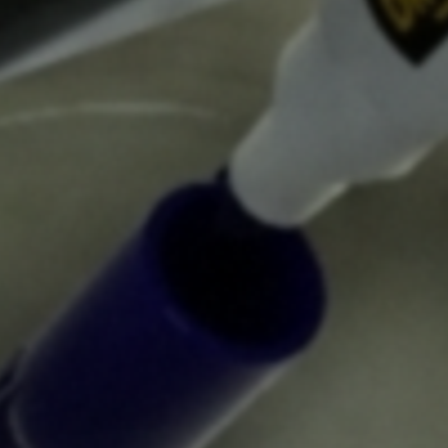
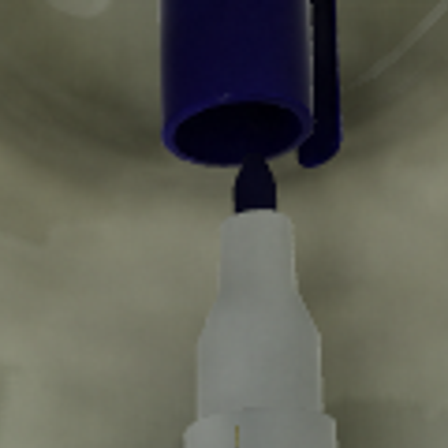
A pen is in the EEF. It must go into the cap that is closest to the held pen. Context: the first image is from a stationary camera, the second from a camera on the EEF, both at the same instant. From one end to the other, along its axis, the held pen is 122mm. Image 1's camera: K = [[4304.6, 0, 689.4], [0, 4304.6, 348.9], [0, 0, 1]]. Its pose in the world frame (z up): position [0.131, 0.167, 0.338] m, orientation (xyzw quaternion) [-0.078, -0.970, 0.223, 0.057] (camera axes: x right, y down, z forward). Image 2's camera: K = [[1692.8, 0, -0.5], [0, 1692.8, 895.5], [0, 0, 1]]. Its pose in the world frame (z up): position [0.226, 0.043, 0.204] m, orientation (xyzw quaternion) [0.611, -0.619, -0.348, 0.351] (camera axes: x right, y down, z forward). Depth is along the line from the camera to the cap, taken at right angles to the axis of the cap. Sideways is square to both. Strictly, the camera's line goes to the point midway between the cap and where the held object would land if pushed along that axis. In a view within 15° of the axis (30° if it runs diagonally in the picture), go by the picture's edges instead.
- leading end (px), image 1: (225, 231)
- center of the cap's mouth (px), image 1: (236, 270)
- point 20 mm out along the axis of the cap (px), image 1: (366, 140)
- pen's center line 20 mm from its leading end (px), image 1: (355, 99)
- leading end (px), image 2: (253, 152)
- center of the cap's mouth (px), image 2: (237, 133)
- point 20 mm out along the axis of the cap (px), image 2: (242, 325)
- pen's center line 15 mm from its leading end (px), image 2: (257, 298)
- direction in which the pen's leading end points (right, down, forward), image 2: [-0.02, -1.00, 0.03]
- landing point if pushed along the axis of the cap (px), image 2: (253, 121)
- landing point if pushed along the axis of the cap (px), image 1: (205, 251)
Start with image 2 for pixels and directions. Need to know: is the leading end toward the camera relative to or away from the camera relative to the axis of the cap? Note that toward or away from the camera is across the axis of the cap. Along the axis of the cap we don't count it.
toward
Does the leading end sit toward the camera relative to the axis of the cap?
yes
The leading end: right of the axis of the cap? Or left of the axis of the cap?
right
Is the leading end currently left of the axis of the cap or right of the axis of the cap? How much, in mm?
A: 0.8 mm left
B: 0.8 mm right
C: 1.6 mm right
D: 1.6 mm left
C
